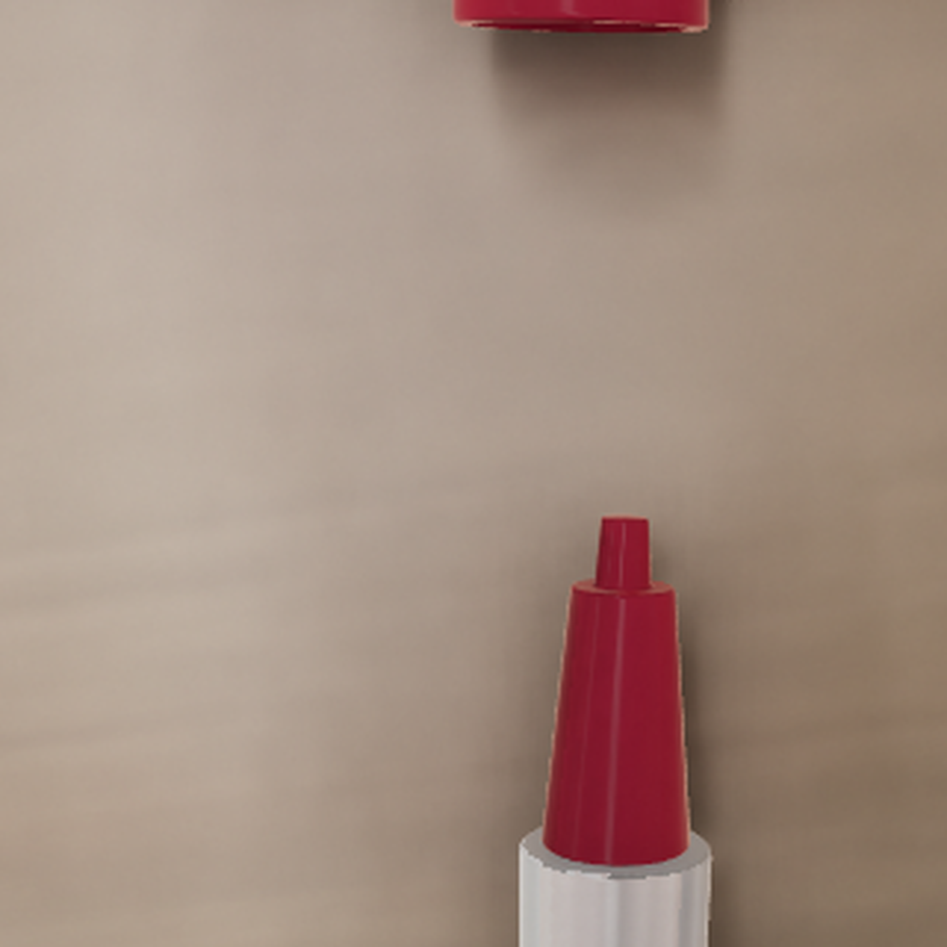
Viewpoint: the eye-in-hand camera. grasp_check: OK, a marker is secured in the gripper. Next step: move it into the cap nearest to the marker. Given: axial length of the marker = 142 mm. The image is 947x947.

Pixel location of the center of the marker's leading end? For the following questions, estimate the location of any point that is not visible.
[624, 517]

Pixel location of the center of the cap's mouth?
[580, 27]

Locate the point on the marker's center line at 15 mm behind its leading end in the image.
[619, 714]

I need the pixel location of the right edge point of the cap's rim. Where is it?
[690, 29]

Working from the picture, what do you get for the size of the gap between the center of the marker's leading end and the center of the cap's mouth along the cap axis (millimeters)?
32.1 mm

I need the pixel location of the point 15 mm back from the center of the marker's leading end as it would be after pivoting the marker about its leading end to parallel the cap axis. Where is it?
[620, 710]

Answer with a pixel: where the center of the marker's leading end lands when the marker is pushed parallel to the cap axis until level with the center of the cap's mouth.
[636, 29]

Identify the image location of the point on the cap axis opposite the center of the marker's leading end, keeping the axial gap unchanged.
[575, 522]

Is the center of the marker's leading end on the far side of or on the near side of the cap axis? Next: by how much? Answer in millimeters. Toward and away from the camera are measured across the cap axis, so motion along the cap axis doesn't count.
Can't tell exactly from this view: somewhere between 7.0 mm to the near side and 10.0 mm to the far side. A closer look or another angle would help.

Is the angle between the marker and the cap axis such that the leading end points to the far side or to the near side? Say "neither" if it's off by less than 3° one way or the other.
far side

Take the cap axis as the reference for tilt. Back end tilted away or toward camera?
toward

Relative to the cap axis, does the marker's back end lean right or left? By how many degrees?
left, 0.3°
